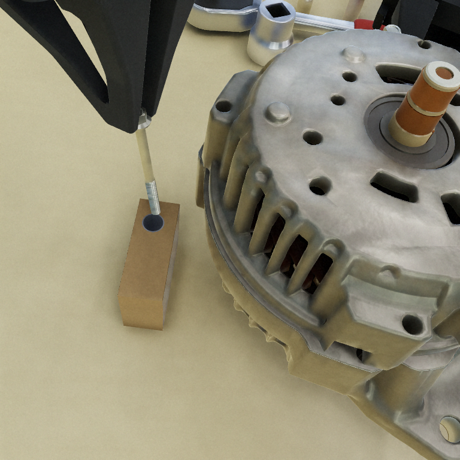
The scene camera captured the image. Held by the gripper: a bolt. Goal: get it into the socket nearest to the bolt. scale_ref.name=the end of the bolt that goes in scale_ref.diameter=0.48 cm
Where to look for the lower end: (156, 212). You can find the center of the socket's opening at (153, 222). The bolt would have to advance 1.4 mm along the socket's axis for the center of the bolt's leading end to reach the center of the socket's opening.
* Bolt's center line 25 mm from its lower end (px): (149, 178)
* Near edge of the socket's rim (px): (153, 231)
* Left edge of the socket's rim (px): (143, 222)
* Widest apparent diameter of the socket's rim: 20 px
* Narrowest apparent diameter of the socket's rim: 17 px
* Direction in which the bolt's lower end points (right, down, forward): [0.00, 0.59, 0.81]
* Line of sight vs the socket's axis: 32 deg
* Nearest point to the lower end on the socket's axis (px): (153, 221)
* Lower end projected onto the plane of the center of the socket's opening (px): (156, 213)

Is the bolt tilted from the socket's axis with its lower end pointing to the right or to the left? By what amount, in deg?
6 deg right

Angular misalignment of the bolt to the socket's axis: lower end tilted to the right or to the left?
Right

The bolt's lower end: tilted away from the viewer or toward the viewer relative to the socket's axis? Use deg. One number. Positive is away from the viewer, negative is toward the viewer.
-6

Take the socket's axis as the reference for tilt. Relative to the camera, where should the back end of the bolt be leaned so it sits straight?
Toward the camera

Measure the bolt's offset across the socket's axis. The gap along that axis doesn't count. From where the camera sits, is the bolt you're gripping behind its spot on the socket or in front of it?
Behind

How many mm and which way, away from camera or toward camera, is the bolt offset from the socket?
5 mm away from the camera.
